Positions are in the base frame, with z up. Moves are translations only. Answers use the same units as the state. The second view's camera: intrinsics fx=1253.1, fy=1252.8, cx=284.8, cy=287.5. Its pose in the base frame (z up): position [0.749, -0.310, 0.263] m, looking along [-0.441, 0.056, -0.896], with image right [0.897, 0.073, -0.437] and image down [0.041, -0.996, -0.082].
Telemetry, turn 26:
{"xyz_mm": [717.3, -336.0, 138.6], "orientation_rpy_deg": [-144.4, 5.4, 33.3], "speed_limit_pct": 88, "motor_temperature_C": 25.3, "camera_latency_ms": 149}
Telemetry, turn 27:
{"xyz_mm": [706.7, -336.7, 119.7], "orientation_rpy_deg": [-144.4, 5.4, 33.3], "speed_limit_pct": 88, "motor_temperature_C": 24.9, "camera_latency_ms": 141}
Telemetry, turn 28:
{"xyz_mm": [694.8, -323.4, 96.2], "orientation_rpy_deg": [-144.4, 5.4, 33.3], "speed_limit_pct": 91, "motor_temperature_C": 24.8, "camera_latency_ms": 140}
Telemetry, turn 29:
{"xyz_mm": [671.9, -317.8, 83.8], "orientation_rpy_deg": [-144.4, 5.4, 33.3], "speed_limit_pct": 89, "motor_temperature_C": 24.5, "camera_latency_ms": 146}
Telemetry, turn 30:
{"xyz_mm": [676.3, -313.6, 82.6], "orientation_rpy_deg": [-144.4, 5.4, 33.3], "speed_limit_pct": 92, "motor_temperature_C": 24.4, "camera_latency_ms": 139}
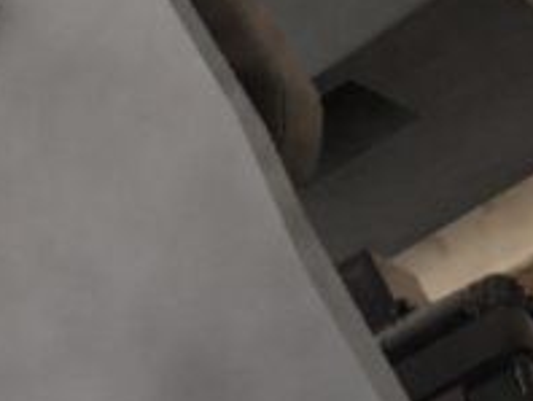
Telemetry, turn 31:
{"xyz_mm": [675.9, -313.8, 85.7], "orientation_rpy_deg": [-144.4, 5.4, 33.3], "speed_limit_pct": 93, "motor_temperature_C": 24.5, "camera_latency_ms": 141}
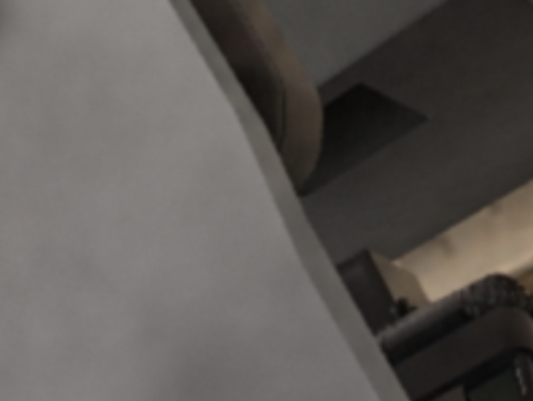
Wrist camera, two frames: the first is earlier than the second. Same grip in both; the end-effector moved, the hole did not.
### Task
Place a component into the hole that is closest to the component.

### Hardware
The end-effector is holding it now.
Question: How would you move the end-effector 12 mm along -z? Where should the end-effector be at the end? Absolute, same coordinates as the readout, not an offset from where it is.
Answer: [675.9, -313.8, 73.7]
